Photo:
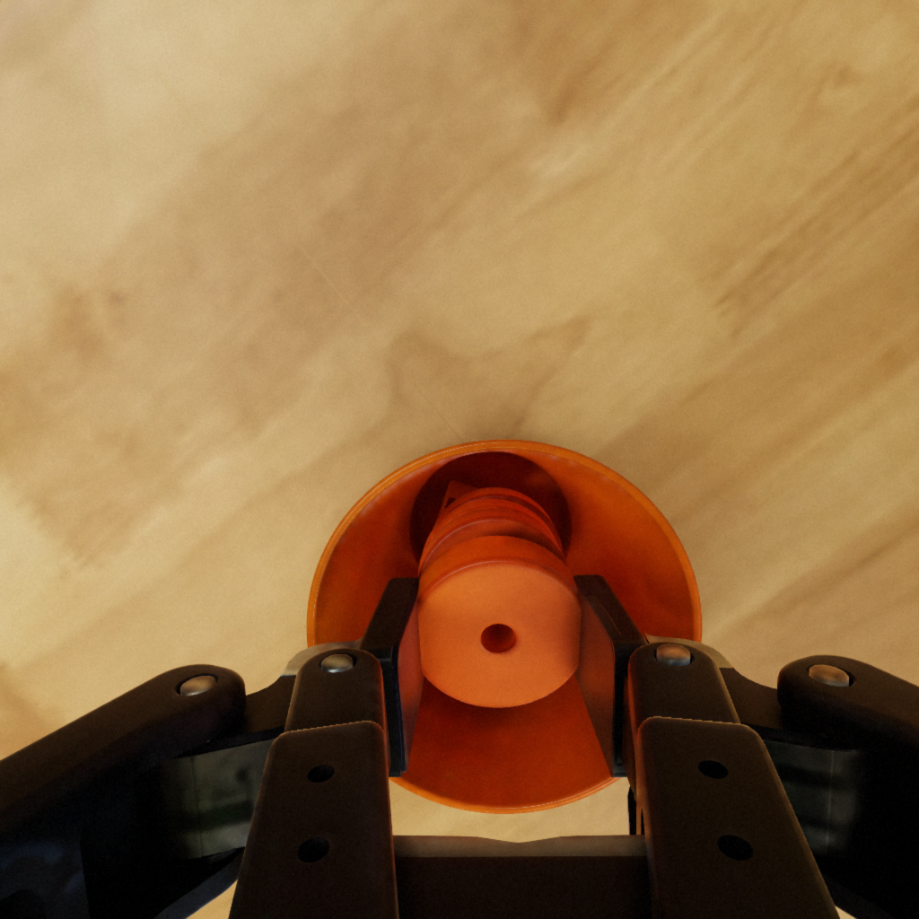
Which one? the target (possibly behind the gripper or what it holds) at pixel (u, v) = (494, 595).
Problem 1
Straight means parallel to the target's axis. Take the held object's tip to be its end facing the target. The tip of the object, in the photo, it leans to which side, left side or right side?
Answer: right
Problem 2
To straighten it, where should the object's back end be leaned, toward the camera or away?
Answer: It should be leaned toward the camera.
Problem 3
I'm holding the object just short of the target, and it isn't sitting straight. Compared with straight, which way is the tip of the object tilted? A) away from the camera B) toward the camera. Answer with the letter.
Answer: B
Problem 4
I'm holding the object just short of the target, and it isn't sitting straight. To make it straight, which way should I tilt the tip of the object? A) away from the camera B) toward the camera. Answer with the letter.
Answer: A
